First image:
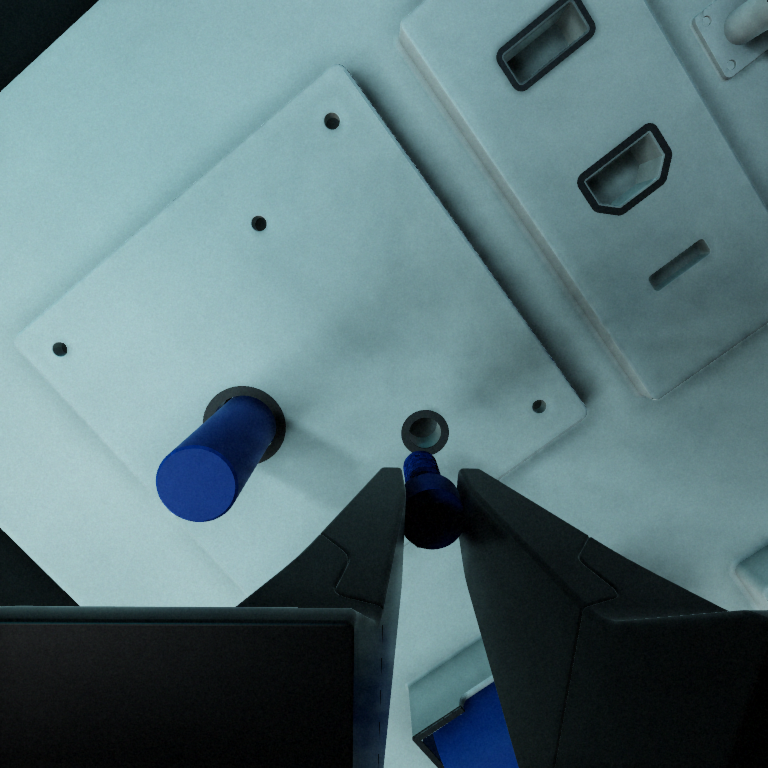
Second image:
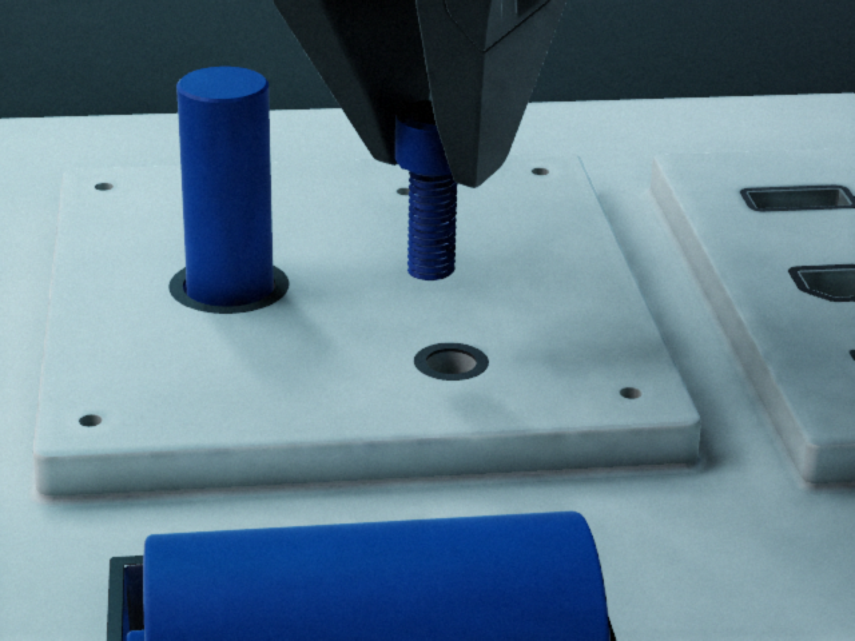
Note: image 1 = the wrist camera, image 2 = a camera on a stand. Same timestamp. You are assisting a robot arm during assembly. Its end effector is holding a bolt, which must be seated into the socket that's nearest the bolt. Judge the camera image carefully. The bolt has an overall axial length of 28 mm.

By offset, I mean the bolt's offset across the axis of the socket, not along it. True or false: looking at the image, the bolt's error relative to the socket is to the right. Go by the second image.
False

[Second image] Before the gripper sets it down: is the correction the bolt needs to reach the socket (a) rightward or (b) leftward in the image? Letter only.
a

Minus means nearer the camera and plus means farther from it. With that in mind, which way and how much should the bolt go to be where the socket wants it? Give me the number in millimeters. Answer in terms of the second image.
+0.7 mm

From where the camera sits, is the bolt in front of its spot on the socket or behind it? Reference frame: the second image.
in front
